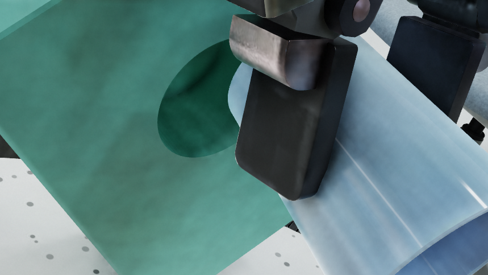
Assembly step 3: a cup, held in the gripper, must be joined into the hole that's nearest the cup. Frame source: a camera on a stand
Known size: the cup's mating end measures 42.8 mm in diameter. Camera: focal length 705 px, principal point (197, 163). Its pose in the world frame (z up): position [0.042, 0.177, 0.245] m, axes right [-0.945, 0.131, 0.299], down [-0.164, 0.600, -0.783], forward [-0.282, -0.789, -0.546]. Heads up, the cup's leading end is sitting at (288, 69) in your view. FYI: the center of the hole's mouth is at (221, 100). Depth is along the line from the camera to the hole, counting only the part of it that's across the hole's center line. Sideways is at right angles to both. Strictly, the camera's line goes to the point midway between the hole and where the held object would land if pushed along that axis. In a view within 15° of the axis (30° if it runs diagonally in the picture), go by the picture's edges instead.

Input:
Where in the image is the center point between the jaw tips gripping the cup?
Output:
(335, 172)

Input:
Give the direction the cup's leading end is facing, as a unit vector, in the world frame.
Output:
[0.42, -0.89, 0.16]

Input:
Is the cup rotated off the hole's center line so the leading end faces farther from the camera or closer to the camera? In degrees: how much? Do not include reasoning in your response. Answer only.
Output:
6° closer

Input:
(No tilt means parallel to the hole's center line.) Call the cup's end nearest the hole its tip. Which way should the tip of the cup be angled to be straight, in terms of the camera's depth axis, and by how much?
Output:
Away from the camera, 6°

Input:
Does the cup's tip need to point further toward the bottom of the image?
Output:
Yes

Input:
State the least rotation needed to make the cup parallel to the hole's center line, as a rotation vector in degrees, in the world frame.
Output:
[9, 4, -1]

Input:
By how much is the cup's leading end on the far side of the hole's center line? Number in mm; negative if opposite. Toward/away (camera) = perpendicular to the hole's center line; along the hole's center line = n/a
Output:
-12.8

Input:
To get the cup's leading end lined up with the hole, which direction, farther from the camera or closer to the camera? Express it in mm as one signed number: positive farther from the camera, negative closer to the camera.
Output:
12.8

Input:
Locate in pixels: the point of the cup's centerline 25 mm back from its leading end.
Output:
(340, 135)

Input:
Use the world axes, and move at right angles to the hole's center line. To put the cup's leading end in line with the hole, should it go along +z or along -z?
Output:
-z

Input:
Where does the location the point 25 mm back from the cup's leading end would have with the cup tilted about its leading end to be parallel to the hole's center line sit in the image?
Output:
(347, 123)

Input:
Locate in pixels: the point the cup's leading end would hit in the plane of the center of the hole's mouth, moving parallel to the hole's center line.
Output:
(247, 31)
